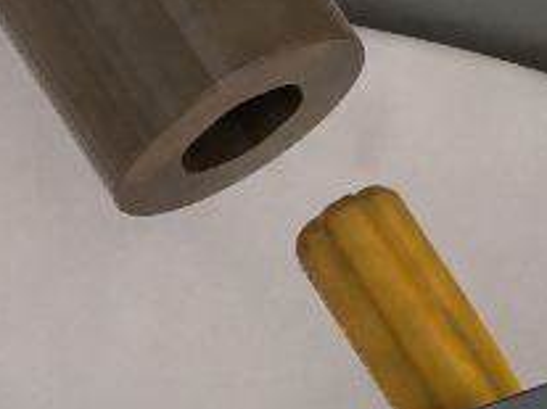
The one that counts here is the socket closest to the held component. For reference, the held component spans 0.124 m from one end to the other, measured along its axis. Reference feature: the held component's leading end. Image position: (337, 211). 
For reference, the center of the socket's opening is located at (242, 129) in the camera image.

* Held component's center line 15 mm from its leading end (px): (414, 330)
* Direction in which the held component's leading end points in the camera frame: [-0.53, -0.80, 0.29]
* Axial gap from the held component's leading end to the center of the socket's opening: 13.4 mm
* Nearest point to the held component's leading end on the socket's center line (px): (311, 232)
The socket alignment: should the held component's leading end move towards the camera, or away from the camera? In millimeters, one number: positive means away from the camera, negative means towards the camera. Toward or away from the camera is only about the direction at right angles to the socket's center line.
1.0
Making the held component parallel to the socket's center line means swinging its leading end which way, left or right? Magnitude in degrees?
1 degree left
